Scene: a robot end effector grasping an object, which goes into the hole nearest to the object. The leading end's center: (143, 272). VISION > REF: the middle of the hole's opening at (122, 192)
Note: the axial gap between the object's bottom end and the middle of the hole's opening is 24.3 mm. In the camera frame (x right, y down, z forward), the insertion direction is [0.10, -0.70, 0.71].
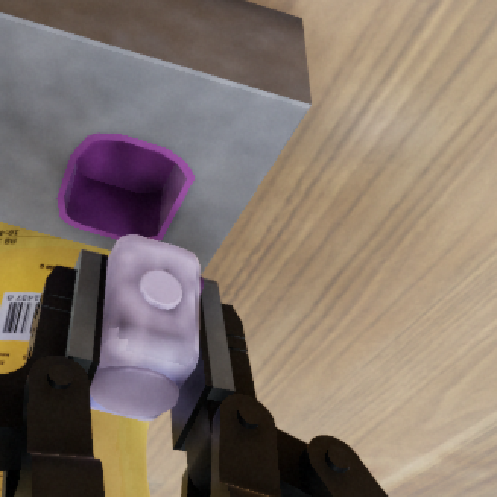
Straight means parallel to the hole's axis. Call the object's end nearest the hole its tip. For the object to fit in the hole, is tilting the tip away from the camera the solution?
No
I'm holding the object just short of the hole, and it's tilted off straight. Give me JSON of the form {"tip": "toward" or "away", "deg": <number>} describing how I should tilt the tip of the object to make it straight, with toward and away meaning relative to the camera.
{"tip": "toward", "deg": 3}
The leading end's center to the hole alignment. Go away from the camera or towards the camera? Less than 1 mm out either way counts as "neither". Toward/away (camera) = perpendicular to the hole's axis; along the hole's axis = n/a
Towards
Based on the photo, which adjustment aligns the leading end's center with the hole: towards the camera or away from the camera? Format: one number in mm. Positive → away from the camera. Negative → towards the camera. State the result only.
-1.9
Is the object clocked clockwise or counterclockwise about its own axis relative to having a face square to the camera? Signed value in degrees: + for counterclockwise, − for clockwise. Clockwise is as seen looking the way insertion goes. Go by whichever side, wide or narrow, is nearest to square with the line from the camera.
-15
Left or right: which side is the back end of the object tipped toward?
Right
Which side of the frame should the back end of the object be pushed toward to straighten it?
Left
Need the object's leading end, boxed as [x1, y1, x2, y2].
[92, 227, 199, 311]
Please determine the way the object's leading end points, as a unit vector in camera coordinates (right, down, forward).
[0.07, -0.66, 0.75]
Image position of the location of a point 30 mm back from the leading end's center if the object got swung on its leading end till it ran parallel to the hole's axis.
(130, 380)
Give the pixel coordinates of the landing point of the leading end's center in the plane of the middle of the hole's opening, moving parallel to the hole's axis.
(151, 200)
